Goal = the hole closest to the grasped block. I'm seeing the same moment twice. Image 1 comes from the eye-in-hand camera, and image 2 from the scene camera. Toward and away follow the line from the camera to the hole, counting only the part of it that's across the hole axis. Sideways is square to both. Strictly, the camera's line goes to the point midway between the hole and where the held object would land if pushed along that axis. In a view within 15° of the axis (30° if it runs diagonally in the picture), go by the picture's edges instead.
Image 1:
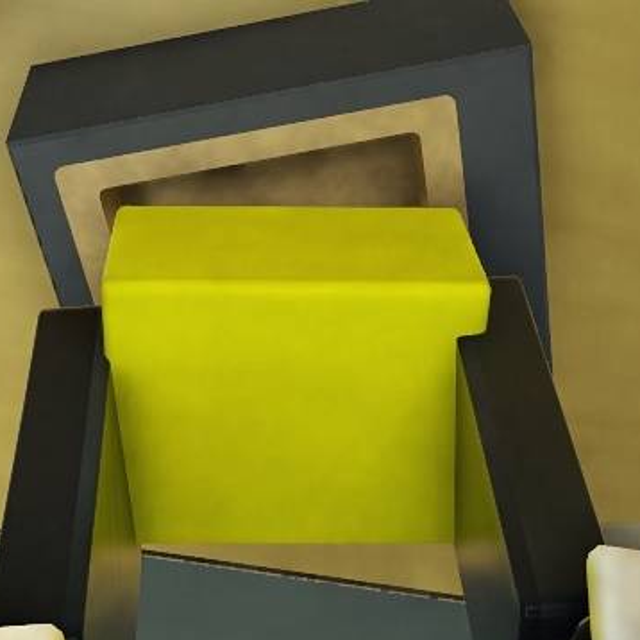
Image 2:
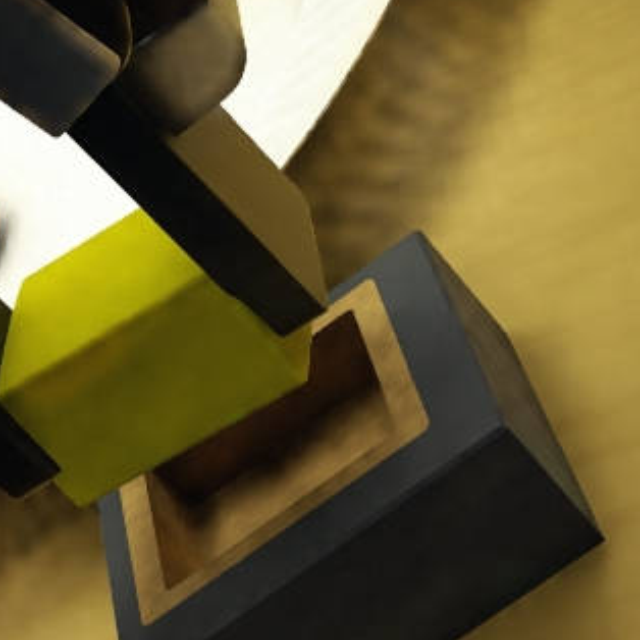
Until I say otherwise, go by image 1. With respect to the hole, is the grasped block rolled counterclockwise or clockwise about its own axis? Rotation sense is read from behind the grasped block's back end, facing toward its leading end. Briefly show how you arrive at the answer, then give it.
Across its leading end, its midline runs from (122, 330) to (447, 331)
Matched to the hole, that would run from (127, 359) to (447, 301)
So it's rolled about 12° clockwise
Answer: clockwise
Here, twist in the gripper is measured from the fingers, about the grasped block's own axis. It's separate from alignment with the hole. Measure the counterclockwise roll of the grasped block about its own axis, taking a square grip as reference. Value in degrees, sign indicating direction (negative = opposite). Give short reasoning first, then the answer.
Across its leading end, its midline runs from (122, 330) to (447, 331)
Square in the fingers, that would run from (123, 341) to (448, 319)
So it's rolled about 5° clockwise
Answer: -5
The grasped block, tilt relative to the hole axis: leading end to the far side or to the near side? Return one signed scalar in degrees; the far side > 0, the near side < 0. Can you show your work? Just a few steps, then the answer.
If it were straight, the grasped block would be seen about 33° from end-on
It's seen about 27° from end-on
Its back end leans 33 - 27 = 6° to the near side, so its leading end points to the far side
Answer: 6
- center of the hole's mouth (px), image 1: (280, 276)
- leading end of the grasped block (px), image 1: (285, 330)
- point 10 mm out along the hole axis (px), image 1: (284, 328)
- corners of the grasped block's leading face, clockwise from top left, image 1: (116, 202), (459, 204), (436, 445), (127, 444)
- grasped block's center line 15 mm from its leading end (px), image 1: (292, 410)
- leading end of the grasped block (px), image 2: (204, 381)
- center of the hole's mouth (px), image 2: (262, 445)
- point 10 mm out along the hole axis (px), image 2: (210, 391)
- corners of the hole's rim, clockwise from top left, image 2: (141, 458), (351, 306), (397, 430), (166, 592)
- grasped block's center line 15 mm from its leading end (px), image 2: (122, 288)
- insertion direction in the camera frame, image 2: [0.57, 0.64, 0.52]
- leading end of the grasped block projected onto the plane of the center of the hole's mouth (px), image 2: (262, 442)
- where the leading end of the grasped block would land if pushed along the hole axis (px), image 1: (281, 271)
